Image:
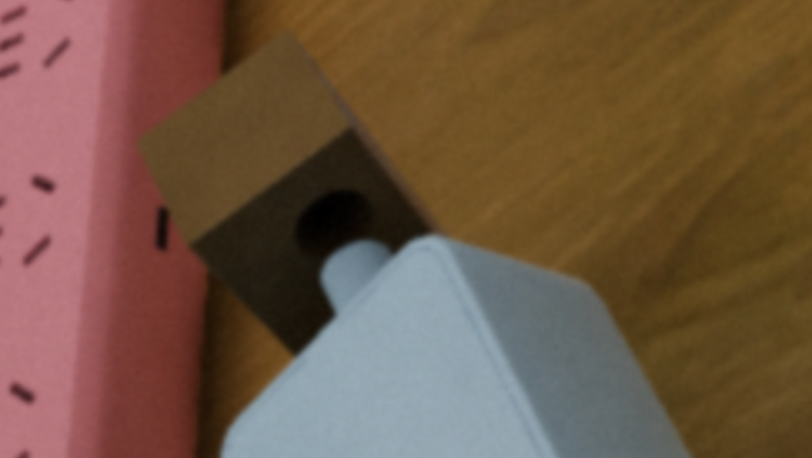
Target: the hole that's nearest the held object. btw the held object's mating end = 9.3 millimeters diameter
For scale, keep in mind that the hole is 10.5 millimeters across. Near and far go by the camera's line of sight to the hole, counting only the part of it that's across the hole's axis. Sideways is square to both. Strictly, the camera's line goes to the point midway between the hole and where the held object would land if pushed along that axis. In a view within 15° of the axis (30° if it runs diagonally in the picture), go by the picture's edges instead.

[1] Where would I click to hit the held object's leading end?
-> [354, 263]
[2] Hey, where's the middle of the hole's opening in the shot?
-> [335, 225]
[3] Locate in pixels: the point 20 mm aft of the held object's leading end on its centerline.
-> [414, 388]
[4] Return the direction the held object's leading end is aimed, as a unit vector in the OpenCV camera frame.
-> [-0.35, -0.77, 0.53]
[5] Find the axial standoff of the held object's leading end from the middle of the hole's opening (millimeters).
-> 3 mm
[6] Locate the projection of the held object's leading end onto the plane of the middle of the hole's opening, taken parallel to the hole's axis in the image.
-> [345, 248]
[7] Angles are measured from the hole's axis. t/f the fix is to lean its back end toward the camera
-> true
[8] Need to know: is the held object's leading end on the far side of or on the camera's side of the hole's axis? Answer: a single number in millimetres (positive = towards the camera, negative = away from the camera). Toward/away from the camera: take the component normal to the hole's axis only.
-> -4
